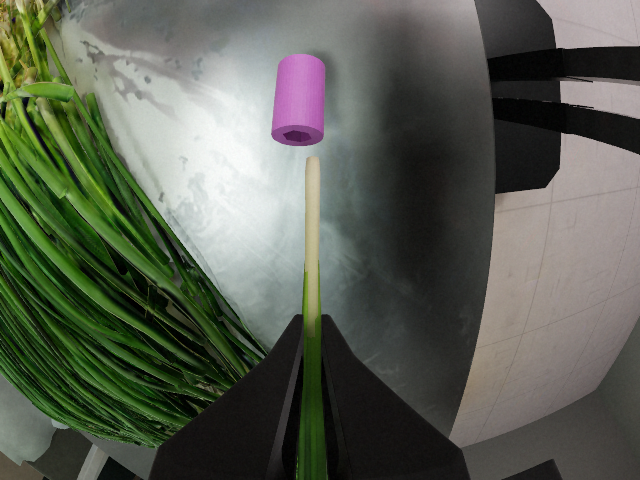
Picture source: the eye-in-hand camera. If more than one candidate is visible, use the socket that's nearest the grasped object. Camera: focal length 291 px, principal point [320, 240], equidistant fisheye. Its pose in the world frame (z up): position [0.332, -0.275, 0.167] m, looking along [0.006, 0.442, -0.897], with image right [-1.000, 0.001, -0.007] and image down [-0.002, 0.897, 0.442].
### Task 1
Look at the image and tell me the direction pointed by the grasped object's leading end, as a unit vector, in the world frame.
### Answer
[0.01, -0.78, -0.63]
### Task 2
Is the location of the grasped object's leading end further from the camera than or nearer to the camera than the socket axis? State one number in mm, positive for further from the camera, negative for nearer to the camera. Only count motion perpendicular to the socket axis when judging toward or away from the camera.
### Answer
+10
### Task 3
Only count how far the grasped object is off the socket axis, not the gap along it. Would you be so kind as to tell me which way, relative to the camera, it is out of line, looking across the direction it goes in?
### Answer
Away from the camera
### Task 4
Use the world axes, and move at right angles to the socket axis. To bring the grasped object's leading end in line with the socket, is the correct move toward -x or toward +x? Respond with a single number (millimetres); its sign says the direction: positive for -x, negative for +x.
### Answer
-6
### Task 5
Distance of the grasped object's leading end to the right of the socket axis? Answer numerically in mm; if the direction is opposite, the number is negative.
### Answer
+7
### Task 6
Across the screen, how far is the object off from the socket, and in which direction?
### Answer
7 mm to the right
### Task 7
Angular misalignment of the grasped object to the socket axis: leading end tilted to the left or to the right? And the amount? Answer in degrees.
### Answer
Left, 1°
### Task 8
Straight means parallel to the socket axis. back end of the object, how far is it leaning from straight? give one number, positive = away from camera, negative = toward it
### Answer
-8°
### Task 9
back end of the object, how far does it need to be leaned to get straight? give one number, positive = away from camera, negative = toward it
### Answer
+8°
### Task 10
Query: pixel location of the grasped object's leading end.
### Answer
[312, 156]
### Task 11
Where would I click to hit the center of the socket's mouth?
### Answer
[297, 136]
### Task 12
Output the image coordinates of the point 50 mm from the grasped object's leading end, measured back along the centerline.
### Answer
[312, 269]
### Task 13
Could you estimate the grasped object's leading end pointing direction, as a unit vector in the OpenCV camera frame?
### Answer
[0.00, -0.98, 0.22]
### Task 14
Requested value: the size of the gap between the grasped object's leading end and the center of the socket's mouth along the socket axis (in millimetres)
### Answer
5 mm
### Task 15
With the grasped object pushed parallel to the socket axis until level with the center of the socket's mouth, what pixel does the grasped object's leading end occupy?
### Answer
[313, 145]
